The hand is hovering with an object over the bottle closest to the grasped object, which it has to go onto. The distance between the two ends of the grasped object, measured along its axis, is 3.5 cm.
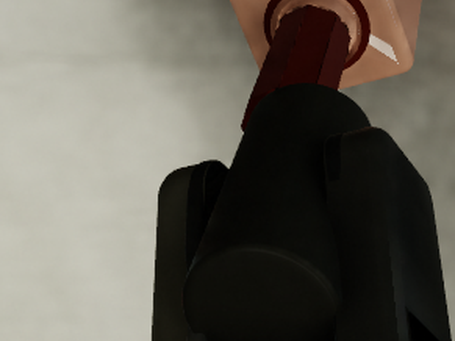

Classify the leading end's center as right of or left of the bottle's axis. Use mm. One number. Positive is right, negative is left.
4

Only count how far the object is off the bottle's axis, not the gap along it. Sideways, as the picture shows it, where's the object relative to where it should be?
Too far right

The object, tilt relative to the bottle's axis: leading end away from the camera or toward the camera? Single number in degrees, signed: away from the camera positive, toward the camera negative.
1

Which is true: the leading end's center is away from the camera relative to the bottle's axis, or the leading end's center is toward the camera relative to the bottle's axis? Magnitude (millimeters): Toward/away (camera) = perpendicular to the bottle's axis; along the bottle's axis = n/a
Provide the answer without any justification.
toward, 6 mm

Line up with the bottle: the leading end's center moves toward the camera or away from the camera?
away
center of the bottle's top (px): (284, 126)
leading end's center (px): (310, 138)
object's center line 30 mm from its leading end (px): (268, 285)
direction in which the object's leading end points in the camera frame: [0.18, -0.44, 0.88]
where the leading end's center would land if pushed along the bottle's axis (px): (321, 99)
